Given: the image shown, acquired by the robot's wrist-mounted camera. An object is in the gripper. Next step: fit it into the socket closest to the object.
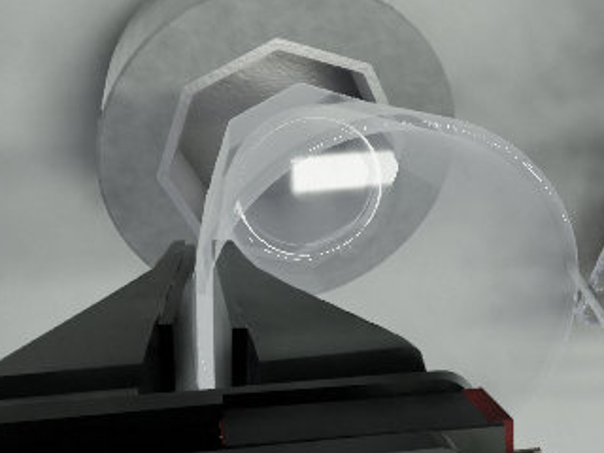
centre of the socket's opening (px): (284, 159)
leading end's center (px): (306, 179)
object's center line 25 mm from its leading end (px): (323, 205)
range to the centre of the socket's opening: 22.4 cm
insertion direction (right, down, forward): [-0.19, -0.41, 0.89]
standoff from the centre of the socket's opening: 6.5 mm
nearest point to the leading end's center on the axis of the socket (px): (288, 168)
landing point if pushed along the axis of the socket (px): (302, 170)

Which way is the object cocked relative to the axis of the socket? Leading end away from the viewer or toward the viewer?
away

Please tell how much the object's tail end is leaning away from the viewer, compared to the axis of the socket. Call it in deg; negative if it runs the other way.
-10.4

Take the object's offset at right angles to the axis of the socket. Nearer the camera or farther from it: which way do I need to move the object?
Nearer the camera.
